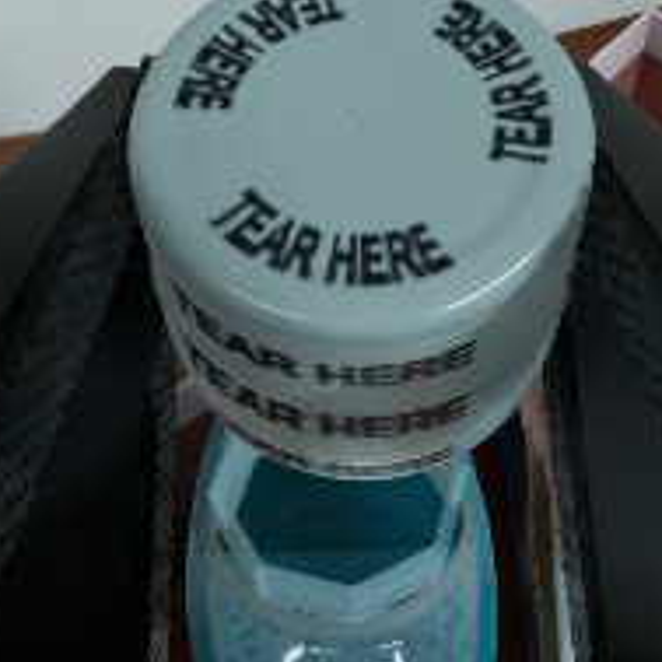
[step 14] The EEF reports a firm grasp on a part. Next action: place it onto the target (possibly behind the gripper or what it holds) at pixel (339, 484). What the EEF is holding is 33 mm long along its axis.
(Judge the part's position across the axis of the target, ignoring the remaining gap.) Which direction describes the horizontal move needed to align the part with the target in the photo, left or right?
Left
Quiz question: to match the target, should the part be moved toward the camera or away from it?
Toward it
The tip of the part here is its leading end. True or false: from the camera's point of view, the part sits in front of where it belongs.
False
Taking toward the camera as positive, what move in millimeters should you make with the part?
6.3 mm
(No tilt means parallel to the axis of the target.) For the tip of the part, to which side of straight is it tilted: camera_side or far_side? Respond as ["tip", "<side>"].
["tip", "far_side"]
